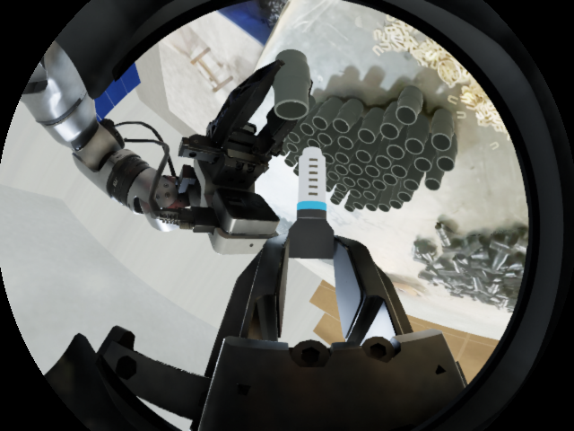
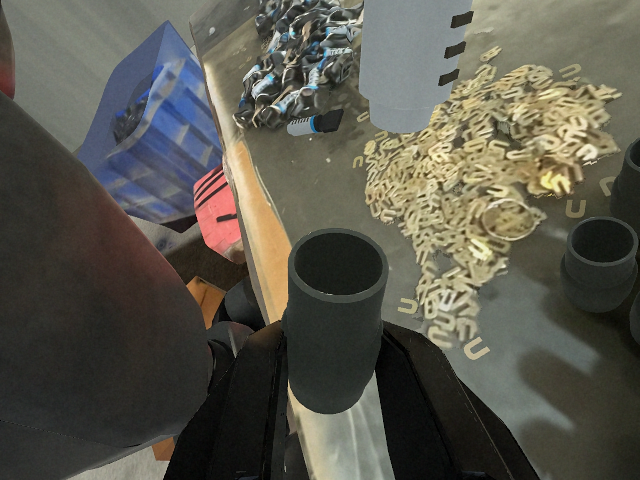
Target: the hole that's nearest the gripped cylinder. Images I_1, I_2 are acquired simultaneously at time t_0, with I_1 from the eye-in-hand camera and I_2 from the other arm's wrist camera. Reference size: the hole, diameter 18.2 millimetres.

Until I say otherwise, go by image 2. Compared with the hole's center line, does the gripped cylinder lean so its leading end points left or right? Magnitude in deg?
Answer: right, 2°
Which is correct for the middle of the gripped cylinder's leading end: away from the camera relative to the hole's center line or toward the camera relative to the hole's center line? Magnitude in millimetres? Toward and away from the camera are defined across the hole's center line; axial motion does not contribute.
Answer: away, 8 mm
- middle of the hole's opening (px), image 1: (291, 111)
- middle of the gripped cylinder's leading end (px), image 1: (312, 150)
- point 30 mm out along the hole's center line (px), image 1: (291, 154)
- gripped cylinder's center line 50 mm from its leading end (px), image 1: (310, 242)
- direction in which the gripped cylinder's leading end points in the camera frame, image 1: [0.04, -0.99, 0.13]
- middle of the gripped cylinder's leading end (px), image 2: (399, 119)
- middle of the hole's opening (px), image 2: (338, 259)
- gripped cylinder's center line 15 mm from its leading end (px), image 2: (414, 18)
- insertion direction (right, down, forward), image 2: [-0.02, 0.75, 0.66]
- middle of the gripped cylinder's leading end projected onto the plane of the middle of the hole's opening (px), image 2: (378, 237)
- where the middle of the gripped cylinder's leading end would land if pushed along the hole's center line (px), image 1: (310, 112)
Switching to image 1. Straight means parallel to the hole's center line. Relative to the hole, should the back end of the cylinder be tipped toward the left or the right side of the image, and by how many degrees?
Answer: Toward the right side, 2 degrees
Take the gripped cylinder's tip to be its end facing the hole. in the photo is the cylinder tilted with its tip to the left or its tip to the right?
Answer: right
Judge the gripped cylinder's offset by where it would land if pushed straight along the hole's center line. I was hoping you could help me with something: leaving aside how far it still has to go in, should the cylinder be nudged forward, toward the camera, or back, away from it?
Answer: forward
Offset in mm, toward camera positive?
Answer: -2 mm
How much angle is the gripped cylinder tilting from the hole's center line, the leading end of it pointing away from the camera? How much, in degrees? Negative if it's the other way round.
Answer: 1
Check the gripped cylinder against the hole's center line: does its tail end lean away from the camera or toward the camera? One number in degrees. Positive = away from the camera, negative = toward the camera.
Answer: -1
